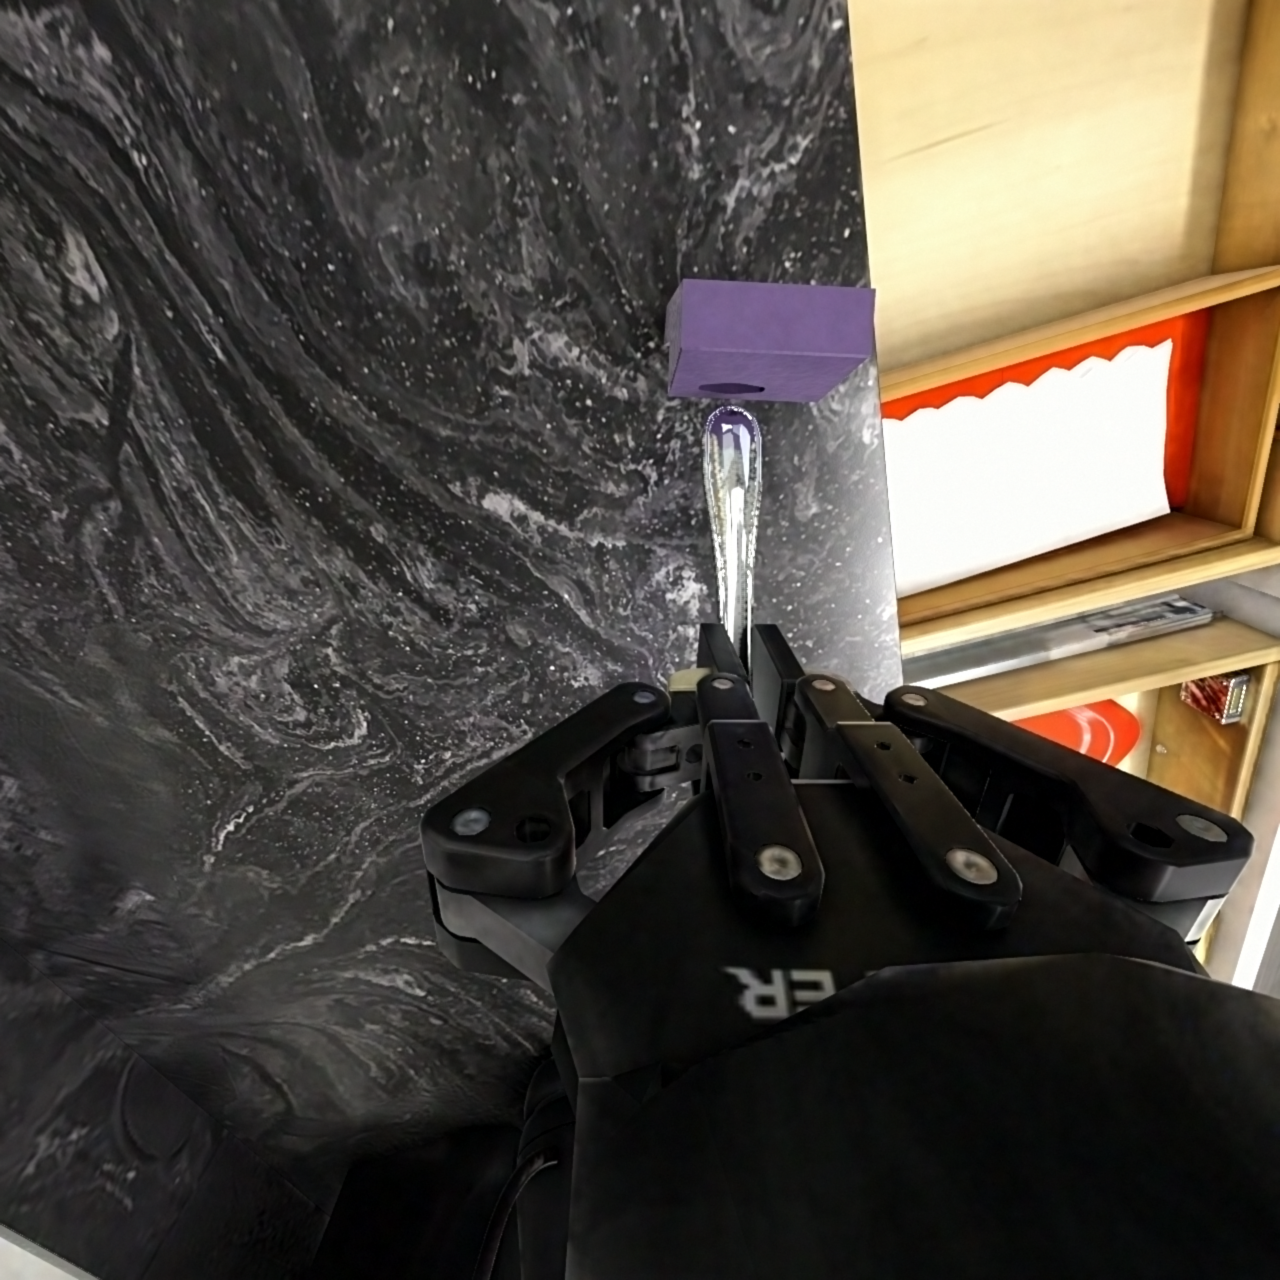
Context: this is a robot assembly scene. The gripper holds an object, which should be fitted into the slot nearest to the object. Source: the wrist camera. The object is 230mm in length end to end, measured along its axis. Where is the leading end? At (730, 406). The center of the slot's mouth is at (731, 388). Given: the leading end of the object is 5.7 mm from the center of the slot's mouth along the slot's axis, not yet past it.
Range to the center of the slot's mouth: 20.8 cm

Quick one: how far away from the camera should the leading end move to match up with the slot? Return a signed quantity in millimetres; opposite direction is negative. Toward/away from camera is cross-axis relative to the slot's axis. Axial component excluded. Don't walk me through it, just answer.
0.2
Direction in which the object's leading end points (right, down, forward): [0.01, -0.98, 0.21]
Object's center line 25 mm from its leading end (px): (732, 474)

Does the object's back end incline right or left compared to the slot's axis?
Right

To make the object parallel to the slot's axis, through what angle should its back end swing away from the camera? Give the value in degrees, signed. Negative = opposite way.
18

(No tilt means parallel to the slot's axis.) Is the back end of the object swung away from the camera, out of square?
No
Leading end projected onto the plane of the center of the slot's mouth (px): (731, 388)
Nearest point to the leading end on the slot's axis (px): (730, 406)
